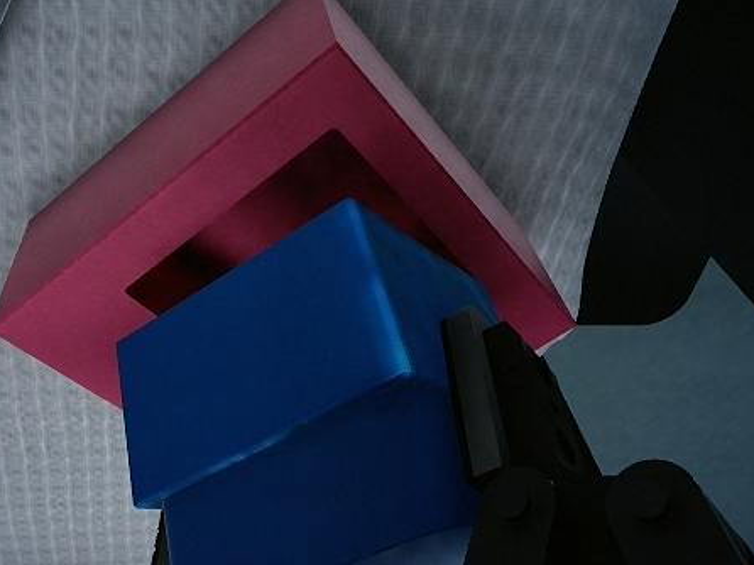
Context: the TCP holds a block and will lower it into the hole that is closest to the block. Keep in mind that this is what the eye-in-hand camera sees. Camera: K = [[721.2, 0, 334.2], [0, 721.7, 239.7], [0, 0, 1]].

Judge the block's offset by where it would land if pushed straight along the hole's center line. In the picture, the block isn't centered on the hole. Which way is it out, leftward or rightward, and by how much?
Leftward, 0.9 mm
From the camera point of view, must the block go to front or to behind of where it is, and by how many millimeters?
To behind, 7.3 mm
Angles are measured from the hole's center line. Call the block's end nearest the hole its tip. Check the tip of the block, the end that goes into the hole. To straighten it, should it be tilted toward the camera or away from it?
Away from it
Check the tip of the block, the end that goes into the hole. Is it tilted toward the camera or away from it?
Toward the camera
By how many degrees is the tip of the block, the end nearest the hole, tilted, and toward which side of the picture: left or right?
6° to the left
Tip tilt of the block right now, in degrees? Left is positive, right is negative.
+6°
